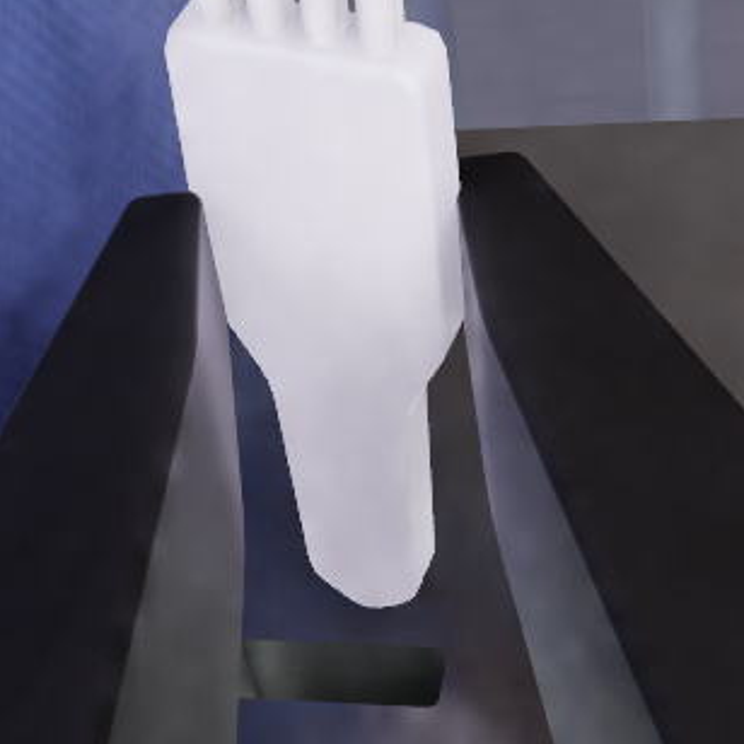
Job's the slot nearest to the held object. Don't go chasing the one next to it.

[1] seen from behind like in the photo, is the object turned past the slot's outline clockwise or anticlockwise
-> clockwise
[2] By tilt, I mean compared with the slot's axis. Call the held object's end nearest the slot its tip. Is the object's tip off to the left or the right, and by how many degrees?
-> The left, 4°
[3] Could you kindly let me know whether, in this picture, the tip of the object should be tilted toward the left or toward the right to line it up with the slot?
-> The tip should be tilted toward the right.
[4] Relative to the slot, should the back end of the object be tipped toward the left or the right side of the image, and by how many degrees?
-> Toward the left side, 4 degrees
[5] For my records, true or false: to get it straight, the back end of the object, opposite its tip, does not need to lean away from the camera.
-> False
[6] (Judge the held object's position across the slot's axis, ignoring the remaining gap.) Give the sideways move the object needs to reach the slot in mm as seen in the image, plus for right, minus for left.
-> -4.6 mm
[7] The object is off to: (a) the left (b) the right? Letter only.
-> b
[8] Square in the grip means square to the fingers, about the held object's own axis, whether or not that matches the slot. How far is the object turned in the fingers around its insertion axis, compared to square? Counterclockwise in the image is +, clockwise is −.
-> -26°
